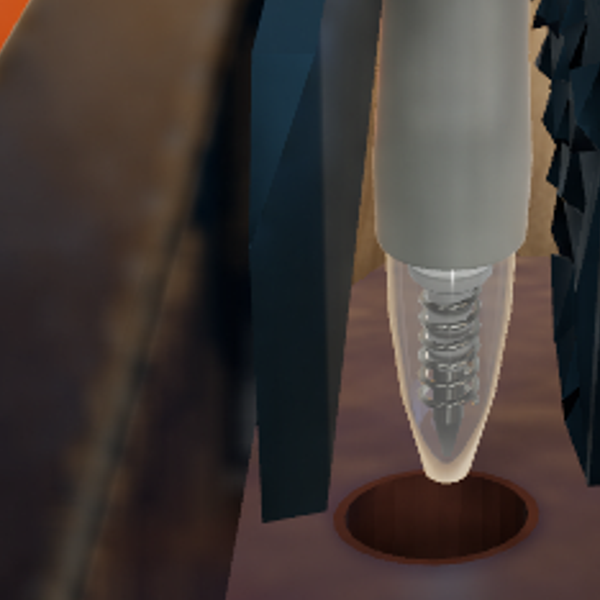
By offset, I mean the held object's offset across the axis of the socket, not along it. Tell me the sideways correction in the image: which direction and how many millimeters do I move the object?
Left, 0.7 mm
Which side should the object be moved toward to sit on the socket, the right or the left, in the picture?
left
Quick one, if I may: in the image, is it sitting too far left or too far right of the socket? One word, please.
right
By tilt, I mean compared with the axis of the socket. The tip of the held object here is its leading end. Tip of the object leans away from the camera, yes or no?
Yes
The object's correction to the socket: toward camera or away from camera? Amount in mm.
Toward camera, 2.1 mm.
